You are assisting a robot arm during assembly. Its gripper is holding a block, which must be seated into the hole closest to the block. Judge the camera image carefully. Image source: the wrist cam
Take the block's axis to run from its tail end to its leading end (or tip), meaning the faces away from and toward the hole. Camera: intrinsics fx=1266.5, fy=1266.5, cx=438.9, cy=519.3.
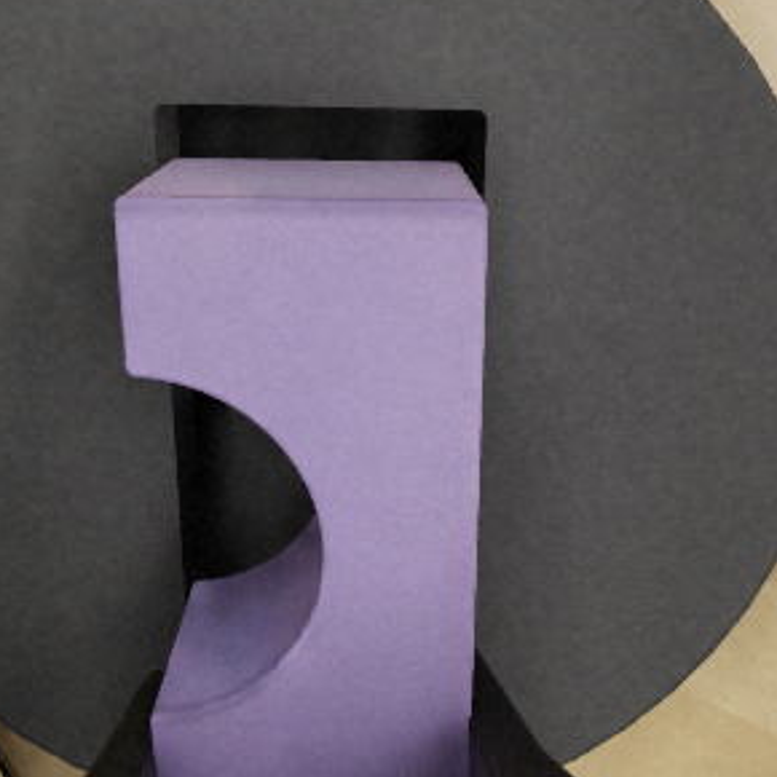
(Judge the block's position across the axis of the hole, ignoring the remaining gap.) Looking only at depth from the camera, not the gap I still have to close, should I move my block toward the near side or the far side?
Toward the near side.
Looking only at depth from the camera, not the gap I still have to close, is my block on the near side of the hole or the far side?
It's on the far side.
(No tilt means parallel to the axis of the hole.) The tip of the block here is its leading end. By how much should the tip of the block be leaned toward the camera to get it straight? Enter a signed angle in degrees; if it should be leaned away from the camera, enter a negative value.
4°
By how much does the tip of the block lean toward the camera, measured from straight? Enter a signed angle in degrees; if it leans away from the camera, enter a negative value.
-4°
